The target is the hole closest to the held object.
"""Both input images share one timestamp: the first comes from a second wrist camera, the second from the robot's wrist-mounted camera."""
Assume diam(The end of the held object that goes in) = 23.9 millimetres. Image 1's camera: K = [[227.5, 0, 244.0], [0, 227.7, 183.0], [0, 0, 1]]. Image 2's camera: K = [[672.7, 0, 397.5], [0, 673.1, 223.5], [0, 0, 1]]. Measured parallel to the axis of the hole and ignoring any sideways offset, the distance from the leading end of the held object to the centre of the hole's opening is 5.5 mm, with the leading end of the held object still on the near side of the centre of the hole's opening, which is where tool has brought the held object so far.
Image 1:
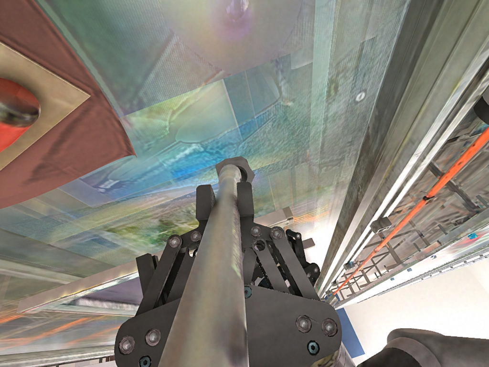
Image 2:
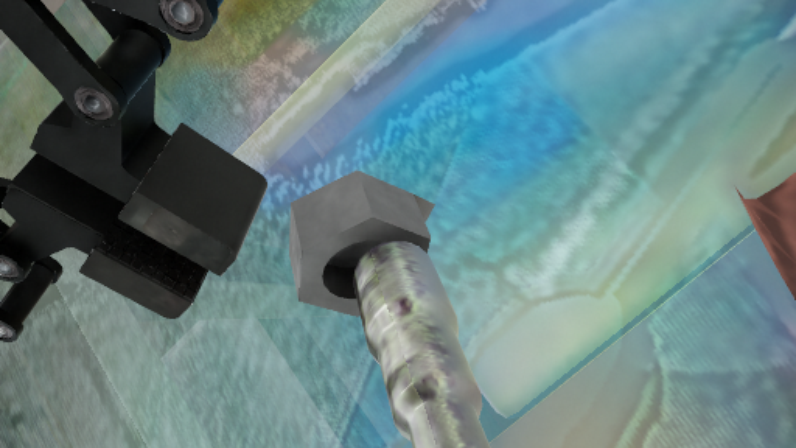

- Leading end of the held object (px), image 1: (230, 174)
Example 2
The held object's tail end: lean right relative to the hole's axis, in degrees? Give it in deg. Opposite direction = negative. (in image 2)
-1
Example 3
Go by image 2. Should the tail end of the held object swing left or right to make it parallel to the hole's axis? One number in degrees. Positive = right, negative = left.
1
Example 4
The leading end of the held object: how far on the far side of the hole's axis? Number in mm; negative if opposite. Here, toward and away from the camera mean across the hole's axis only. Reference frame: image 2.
0
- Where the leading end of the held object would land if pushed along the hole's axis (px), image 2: (389, 262)
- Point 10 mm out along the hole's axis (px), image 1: (237, 174)
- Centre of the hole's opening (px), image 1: (236, 176)
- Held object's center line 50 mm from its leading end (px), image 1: (229, 182)
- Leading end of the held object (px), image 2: (393, 276)
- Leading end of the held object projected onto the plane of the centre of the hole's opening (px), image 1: (230, 175)
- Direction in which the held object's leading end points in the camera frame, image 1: [-0.04, -0.19, 0.98]
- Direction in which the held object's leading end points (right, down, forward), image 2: [-0.17, -0.45, 0.88]
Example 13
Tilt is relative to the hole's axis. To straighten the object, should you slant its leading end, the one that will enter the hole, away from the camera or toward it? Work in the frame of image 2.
toward
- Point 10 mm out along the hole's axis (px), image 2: (372, 296)
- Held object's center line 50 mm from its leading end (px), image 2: (431, 390)
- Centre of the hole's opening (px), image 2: (364, 270)
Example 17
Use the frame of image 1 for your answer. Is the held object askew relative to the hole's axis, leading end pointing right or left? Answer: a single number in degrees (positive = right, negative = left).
1
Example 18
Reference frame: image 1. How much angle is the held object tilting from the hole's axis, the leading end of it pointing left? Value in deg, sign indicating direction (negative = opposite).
-1
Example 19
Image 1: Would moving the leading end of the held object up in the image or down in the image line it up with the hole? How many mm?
Down, 1 mm
